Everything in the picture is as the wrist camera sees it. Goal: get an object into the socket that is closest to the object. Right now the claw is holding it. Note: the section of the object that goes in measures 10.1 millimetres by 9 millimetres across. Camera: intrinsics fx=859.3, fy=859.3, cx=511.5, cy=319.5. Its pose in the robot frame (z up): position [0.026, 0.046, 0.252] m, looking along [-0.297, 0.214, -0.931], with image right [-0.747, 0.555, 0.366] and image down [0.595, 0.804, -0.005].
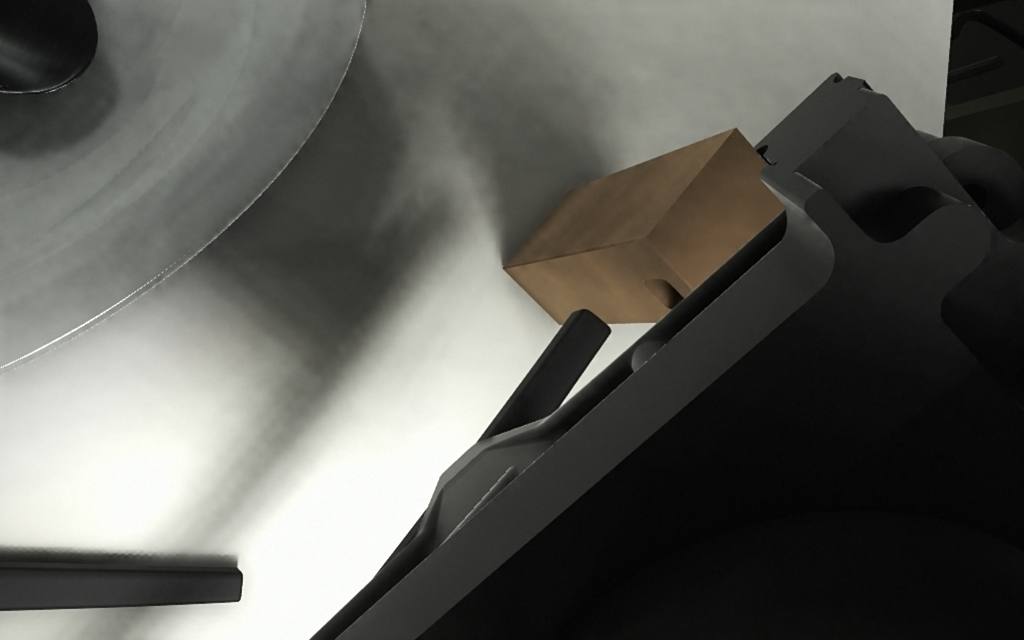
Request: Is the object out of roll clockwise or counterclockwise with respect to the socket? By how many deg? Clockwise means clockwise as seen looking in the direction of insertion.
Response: 7° counterclockwise
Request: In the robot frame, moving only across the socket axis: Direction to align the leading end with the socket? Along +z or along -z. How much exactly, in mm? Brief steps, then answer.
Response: Move right ≈ 9.5 mm, along [-0.18, 0.91, 0.37]
Move to the far side ≈ -1.5 mm, along [-0.07, 0.36, -0.93]
z: 9.5 × 0.37 + -1.5 × -0.93 = 4.9 mm
Answer: 4.9 mm +z
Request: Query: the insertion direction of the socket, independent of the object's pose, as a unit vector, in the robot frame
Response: [-0.98, -0.19, 0.00]
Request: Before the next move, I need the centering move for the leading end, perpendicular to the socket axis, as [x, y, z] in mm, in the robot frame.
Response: [-1.6, 8.1, 4.9]
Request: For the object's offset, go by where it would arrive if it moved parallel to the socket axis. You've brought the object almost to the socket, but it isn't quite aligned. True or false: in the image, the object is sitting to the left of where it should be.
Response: True
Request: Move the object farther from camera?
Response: No
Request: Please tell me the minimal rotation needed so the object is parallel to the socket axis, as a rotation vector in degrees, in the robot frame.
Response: [0, 1, -3]
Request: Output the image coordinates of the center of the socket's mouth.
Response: (666, 294)
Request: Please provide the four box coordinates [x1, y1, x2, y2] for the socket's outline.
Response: [640, 277, 694, 310]
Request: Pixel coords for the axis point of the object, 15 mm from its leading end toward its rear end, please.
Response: (556, 371)
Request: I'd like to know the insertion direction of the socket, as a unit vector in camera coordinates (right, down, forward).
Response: [0.63, -0.74, 0.25]
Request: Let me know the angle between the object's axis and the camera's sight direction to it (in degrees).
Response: 72
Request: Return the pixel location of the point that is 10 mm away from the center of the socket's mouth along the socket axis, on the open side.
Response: (641, 326)
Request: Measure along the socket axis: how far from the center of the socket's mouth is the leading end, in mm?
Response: 15.6 mm
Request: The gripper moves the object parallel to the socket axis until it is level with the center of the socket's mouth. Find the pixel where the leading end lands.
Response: (633, 271)
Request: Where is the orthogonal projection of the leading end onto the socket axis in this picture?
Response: (626, 344)
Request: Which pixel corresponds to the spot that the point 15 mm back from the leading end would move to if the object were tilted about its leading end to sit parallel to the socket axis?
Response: (553, 369)
